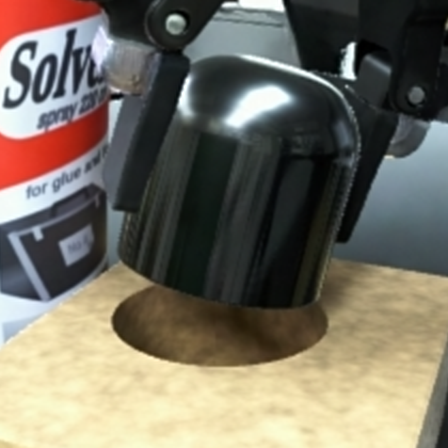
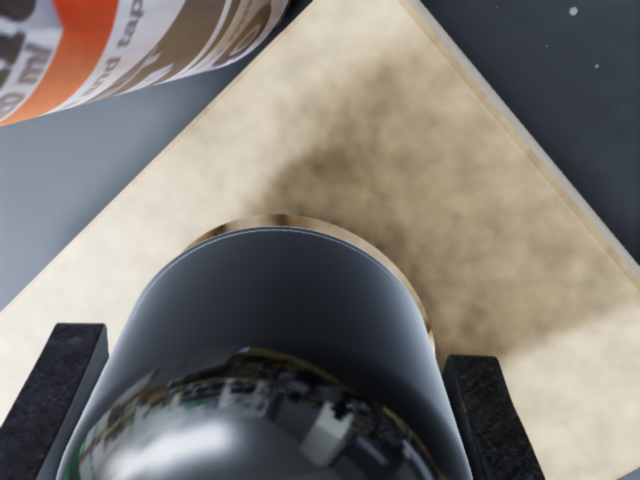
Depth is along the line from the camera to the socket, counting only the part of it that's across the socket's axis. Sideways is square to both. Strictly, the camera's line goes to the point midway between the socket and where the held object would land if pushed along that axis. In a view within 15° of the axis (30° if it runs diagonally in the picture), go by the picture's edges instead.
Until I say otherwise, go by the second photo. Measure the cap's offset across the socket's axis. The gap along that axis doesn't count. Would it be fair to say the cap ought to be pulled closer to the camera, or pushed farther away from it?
pushed
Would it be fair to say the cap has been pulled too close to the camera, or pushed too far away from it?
pulled
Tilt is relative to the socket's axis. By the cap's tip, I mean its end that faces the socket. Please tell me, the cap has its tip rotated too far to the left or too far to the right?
Too far to the left.
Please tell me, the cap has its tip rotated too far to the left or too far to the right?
Too far to the left.
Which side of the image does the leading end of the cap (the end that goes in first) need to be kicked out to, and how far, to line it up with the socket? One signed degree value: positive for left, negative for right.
-11.5°
